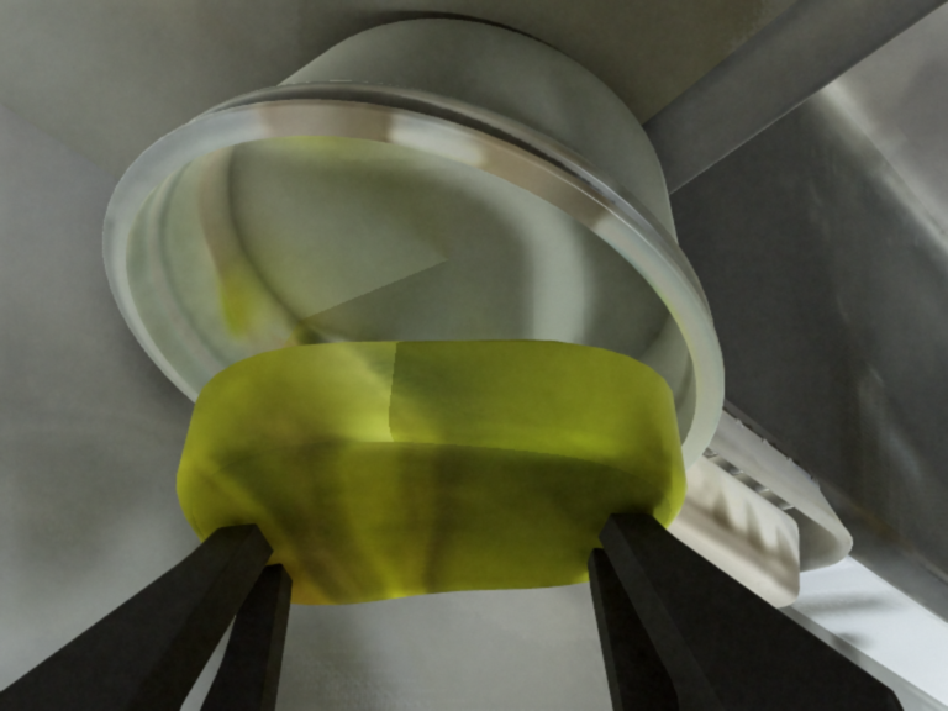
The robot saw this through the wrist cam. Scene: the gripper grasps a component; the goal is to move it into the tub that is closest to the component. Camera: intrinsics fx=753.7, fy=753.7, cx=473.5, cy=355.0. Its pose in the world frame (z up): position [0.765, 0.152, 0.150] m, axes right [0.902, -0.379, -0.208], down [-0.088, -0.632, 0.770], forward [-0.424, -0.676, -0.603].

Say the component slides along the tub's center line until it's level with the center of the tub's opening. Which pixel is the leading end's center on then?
[455, 379]
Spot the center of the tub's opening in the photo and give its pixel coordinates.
[405, 373]
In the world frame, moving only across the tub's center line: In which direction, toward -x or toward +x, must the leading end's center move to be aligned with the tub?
-x
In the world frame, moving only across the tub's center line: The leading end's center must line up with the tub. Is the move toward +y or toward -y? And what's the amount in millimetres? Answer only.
+y, 3.4 mm
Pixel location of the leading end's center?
[435, 450]
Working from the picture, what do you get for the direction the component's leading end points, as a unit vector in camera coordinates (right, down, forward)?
[-0.05, -0.83, 0.55]
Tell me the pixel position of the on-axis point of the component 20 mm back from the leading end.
[438, 549]
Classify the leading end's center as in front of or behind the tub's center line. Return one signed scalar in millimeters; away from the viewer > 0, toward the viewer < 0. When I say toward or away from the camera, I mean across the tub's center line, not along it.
-3.3
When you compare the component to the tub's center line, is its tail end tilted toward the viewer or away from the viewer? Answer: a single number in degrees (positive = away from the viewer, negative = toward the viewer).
1
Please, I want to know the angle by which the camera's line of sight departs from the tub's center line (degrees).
56°
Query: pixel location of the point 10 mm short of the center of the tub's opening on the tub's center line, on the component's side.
[392, 412]
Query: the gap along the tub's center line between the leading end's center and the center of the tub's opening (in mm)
17.4 mm
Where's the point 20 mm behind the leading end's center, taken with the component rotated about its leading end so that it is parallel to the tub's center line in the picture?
[409, 544]
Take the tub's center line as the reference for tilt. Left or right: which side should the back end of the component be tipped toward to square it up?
Left
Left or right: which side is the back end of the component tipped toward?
Right
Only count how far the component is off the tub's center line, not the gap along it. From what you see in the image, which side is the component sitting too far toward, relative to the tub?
The right
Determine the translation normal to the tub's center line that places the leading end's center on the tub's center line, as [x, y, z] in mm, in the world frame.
[-10.5, 3.4, 0.0]
